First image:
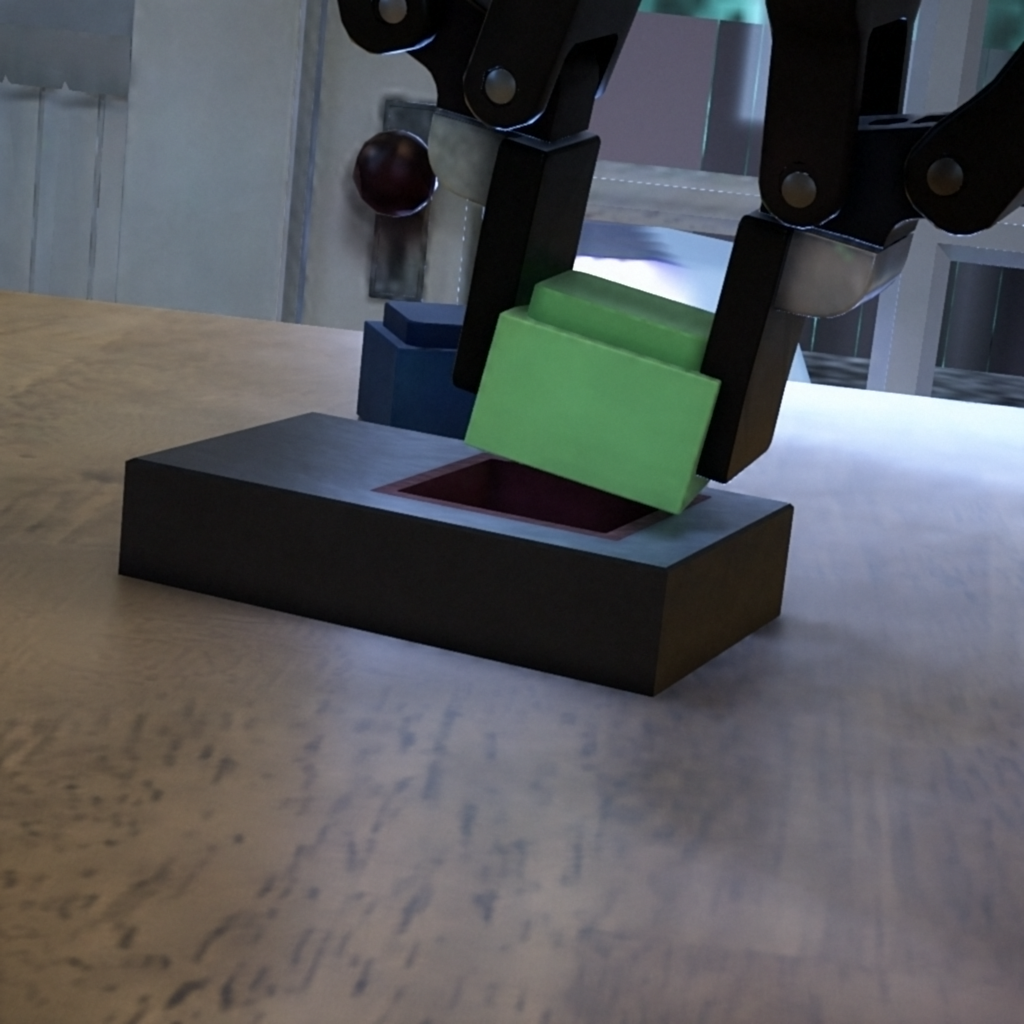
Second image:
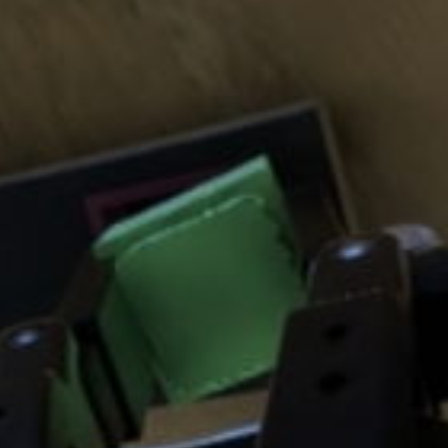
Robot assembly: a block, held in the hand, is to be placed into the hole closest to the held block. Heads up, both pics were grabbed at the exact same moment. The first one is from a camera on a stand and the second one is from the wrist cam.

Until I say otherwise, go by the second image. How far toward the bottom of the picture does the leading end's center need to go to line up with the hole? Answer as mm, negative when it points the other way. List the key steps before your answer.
Leading end at (223,267), hole at (198,269)
Gap along the axis ≈ 5.8 mm
Pushed straight in, it lands at (229,258)
Its miss has a component of 13.2 px toward the top of the picture
Scale that way ≈ 4.9 px/mm
Offset = 13.2 / 4.9 = 2.7 mm
Final answer: 2.7

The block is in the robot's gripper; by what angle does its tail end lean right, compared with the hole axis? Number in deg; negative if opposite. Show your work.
Leading end at (223,267)
20 mm back along its center line: (218,293)
If it were straight, that would be at (199,303)
The difference has a component of 17.7 px right
At about 6.03 px/mm, that's 17.7 / 6.03 = 2.9 mm
Its tail end leans asin(2.9 / 20) = 8° that way, so its leading end points left
Final answer: 8

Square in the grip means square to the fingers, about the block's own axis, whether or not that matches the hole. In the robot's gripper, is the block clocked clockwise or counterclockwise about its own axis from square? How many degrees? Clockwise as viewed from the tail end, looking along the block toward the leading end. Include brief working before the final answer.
Across its leading end, its midline runs from (146,301) to (301,230)
Square in the fingers, that would run from (142,289) to (306,242)
So it's rolled about 9° counterclockwise
Final answer: 9° counterclockwise

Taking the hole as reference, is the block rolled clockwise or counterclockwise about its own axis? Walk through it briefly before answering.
Across its leading end, its midline runs from (146,301) to (301,230)
Matched to the hole, that would run from (141,286) to (306,245)
So it's rolled about 11° counterclockwise
Final answer: Counterclockwise

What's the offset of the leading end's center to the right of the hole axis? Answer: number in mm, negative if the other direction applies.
5.9

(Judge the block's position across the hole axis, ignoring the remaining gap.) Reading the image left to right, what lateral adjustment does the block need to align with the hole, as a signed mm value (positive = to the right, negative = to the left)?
-5.9 mm

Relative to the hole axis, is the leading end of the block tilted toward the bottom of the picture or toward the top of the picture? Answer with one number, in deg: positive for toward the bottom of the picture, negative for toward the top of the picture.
5

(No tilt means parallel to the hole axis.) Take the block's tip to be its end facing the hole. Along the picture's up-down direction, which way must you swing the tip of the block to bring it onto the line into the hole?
Upward
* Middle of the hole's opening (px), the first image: (545,493)
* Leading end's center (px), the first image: (593,461)
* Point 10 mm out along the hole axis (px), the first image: (552,426)
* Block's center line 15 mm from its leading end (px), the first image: (622,362)
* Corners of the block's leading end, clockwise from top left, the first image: (462,444), (516,412), (714,477), (678,516)
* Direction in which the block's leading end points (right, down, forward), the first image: [-0.27, 0.93, 0.24]
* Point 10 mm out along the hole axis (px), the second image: (186,285)
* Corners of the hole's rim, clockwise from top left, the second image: (99,208), (257,171), (300,328), (143,357)
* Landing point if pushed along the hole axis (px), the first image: (588,500)

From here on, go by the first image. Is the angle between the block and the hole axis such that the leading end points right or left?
Left

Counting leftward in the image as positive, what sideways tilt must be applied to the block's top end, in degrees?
10°
